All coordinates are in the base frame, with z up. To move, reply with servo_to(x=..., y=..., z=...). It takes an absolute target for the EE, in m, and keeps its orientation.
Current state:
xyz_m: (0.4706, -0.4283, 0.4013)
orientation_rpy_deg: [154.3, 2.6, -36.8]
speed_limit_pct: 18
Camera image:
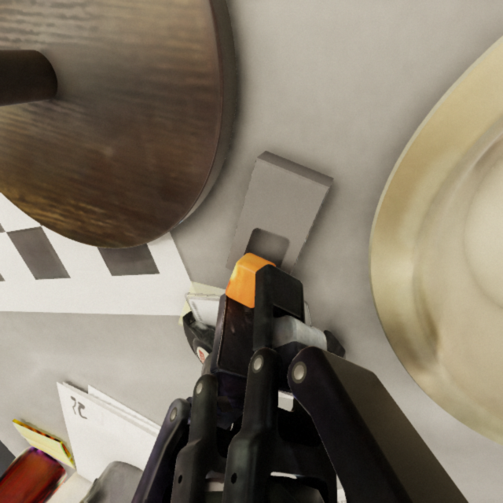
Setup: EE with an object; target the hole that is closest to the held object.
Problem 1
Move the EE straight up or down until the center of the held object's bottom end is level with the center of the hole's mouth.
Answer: servo_to(x=0.4706, y=-0.4283, z=0.3988)
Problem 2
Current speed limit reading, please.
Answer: 18%
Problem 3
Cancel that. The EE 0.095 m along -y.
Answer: servo_to(x=0.4706, y=-0.5233, z=0.4013)
